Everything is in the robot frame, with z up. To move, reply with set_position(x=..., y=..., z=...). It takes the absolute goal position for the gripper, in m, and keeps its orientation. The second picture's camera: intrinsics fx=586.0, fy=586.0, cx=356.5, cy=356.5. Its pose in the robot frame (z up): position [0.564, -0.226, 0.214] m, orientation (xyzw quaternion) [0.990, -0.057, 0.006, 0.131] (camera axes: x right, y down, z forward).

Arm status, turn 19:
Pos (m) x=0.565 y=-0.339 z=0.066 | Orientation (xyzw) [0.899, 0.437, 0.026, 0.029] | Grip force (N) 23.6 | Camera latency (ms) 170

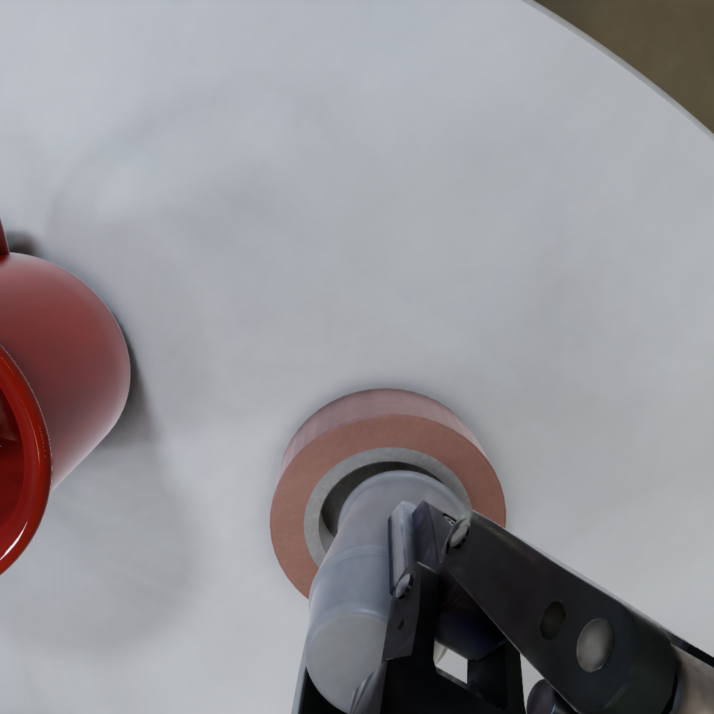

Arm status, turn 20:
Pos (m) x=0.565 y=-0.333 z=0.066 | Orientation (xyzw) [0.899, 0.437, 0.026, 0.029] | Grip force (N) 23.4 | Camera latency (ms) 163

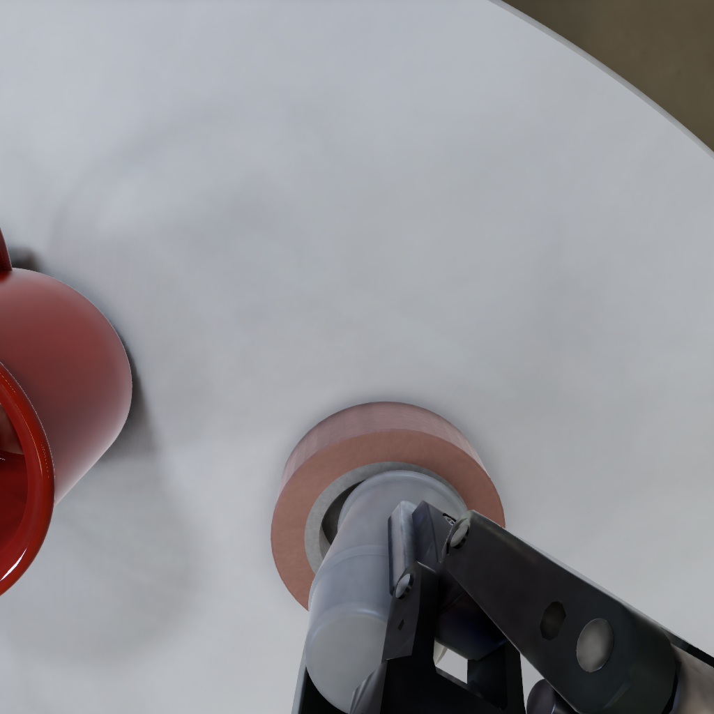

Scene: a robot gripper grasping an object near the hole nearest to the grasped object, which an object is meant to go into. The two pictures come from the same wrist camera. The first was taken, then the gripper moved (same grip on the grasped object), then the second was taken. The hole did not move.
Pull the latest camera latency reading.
163 ms
